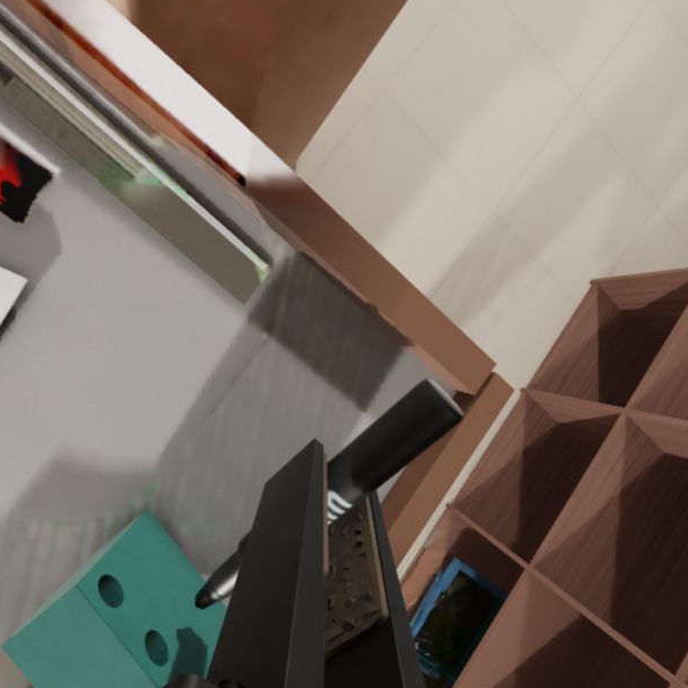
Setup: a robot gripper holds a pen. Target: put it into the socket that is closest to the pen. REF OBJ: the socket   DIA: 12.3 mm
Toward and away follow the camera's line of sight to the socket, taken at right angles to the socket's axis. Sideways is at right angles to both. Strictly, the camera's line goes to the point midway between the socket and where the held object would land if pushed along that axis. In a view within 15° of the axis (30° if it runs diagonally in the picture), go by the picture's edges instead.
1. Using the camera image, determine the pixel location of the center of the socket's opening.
[156, 647]

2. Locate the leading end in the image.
[196, 604]

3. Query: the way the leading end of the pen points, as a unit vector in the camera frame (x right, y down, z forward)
[-0.67, 0.69, 0.28]

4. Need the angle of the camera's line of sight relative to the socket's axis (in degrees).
60°

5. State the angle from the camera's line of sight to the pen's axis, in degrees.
40°

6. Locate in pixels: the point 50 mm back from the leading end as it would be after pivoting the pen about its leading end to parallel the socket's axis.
[297, 516]

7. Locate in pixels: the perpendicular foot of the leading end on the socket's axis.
[191, 616]

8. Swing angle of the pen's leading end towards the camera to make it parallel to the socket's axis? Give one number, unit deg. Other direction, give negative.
25

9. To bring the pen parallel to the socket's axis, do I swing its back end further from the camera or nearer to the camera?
Further

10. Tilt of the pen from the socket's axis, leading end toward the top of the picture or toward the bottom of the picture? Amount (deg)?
Up, 1°

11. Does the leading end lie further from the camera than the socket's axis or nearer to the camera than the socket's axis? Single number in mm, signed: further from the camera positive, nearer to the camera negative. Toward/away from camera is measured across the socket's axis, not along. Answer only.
7.5

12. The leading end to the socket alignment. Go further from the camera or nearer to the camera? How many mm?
Nearer, 7.5 mm
